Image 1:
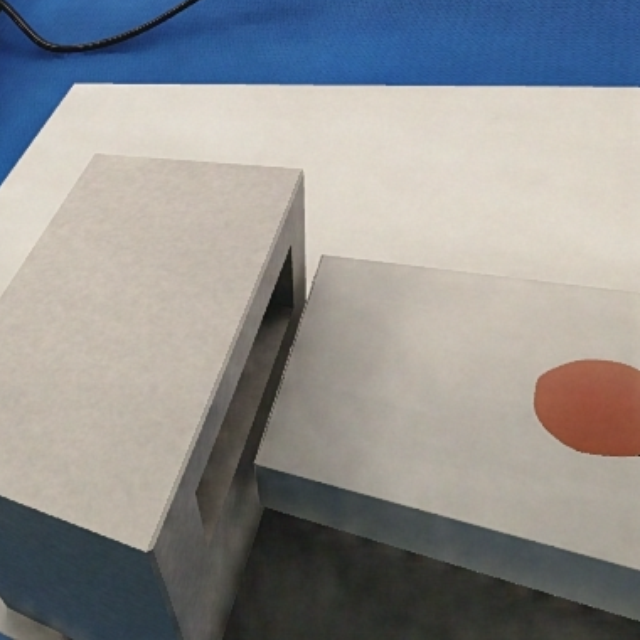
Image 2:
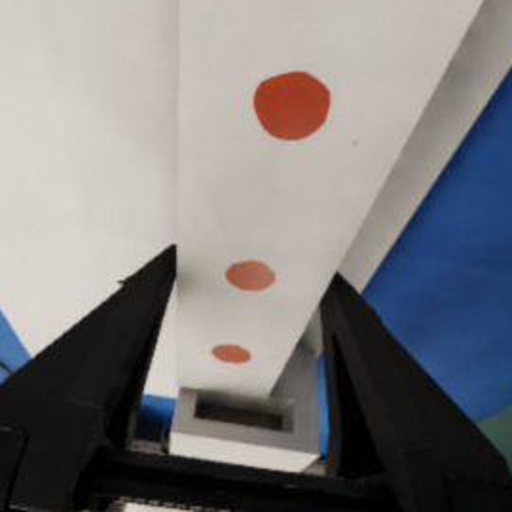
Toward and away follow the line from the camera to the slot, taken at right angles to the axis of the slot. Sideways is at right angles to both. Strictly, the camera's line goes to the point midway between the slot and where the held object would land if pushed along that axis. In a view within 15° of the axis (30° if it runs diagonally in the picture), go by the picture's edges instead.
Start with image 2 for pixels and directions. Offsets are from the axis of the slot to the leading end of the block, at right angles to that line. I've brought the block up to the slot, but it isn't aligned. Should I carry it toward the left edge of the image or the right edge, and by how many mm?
The right edge, 18.4 mm
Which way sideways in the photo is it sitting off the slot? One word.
left
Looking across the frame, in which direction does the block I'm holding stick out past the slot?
To the left.
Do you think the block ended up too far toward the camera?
No
